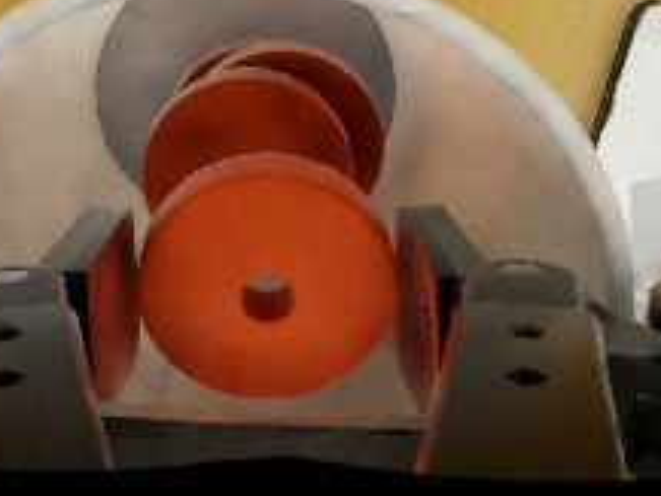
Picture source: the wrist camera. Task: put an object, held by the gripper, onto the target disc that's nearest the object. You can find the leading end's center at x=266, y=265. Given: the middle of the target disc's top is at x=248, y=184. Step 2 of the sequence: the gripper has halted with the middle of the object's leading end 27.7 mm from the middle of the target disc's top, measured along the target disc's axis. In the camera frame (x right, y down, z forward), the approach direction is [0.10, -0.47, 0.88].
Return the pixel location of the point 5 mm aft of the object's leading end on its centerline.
x=267, y=282
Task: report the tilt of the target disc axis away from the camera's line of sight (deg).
22
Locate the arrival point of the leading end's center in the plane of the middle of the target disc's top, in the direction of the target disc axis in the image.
x=266, y=194
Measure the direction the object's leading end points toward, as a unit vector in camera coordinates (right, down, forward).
[0.09, -0.52, 0.85]
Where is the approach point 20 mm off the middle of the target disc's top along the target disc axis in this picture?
x=246, y=232
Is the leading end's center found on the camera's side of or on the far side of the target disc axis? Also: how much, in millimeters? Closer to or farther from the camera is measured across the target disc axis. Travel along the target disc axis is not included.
1.8 mm to the far side
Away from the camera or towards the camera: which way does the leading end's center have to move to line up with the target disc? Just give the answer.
Towards
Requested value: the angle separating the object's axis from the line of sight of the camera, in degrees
30
